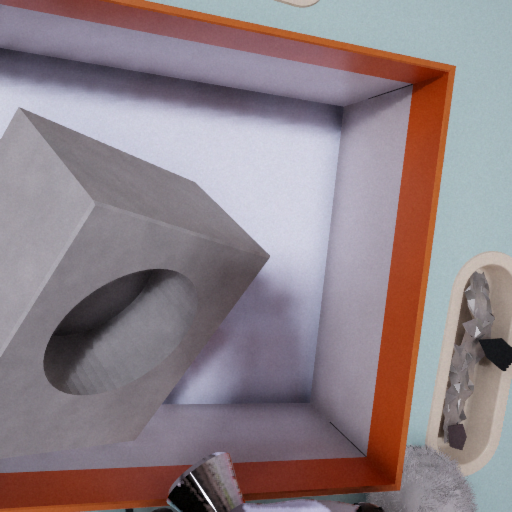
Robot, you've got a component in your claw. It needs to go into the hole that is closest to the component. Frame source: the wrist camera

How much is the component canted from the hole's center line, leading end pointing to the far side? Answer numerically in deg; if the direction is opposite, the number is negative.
-5

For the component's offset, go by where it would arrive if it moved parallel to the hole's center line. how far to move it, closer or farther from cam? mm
farther, 4 mm

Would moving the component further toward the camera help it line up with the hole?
No

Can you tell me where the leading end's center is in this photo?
(196, 473)

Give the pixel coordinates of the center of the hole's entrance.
(126, 334)

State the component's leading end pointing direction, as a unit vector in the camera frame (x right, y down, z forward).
[-0.60, -0.65, 0.47]

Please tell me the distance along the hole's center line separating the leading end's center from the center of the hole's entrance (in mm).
35 mm

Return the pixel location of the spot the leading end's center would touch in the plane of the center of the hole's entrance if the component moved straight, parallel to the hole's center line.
(105, 334)

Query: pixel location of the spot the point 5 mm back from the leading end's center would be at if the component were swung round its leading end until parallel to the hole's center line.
(212, 497)
